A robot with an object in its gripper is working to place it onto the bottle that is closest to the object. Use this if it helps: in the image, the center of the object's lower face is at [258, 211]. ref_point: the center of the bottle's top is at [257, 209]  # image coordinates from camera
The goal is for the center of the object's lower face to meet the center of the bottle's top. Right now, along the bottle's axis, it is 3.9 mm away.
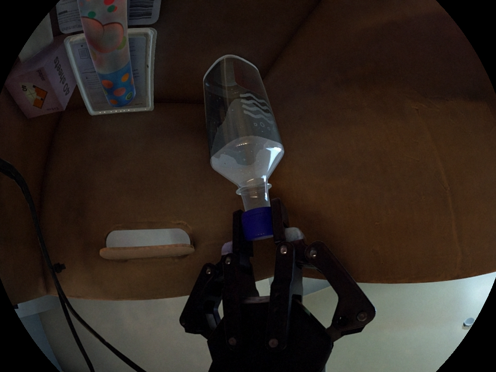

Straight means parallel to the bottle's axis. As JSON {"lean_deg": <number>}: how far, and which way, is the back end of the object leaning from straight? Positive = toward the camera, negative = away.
{"lean_deg": 7.0}
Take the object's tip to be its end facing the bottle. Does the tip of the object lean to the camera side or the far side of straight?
It leans to the far side, by 7.0°.
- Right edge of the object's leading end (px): [275, 208]
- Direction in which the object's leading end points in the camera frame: [-0.17, -0.91, 0.37]
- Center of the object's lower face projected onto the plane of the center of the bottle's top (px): [257, 207]
